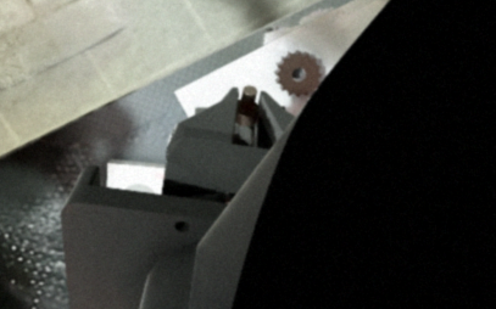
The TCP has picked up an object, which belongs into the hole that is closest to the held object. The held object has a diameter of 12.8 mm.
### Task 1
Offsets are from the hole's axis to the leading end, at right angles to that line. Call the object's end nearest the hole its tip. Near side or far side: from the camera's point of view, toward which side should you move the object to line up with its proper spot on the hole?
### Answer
Far side

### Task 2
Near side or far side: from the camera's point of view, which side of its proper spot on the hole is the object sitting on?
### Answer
Near side

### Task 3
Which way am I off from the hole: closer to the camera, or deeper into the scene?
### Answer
Closer to the camera.
